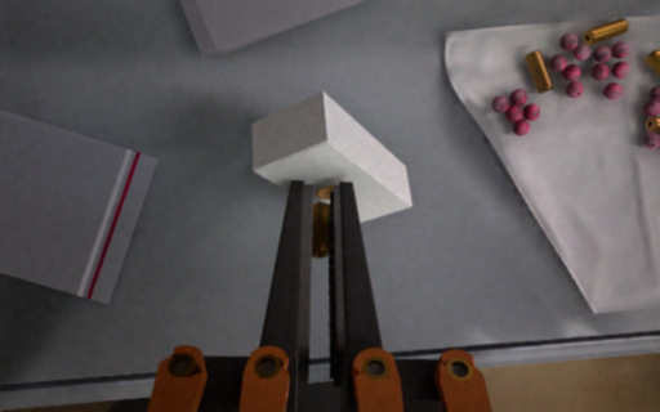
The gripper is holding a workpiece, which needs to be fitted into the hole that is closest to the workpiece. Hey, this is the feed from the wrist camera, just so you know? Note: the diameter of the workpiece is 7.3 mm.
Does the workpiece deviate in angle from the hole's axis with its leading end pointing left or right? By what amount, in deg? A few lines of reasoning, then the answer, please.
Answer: Leading end at (321, 205)
10 mm back along its center line: (320, 230)
If it were straight, that would be at (323, 231)
The difference has a component of 3.7 px left
At about 2.8 px/mm, that's 3.7 / 2.8 = 1.3 mm
Its rear end leans asin(1.3 / 10) = 7° that way, so its leading end points right
So: 7° right
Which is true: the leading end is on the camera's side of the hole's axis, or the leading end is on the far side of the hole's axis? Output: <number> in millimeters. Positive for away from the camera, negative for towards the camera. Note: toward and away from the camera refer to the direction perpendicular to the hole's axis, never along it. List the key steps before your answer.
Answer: Leading end at (321, 205), hole at (333, 192)
Gap along the axis ≈ 3.5 mm
Pushed straight in, it lands at (320, 197)
Its miss has a component of 3.3 px away from the camera
Scale that way ≈ 1.18 px/mm
Offset = 3.3 / 1.18 = 2.8 mm
So: 2.8
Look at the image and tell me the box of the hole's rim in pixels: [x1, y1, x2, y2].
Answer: [318, 185, 348, 199]
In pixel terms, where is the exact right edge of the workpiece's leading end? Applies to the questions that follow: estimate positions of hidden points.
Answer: (331, 206)
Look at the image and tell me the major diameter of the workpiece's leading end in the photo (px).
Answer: 20
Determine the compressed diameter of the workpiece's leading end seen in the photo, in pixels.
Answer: 9
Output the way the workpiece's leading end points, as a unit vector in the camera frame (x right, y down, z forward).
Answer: [0.05, -0.89, 0.44]
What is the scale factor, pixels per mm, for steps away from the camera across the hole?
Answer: 1.2
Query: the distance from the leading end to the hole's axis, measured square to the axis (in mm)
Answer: 5.5
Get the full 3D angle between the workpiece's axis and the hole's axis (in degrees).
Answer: 8
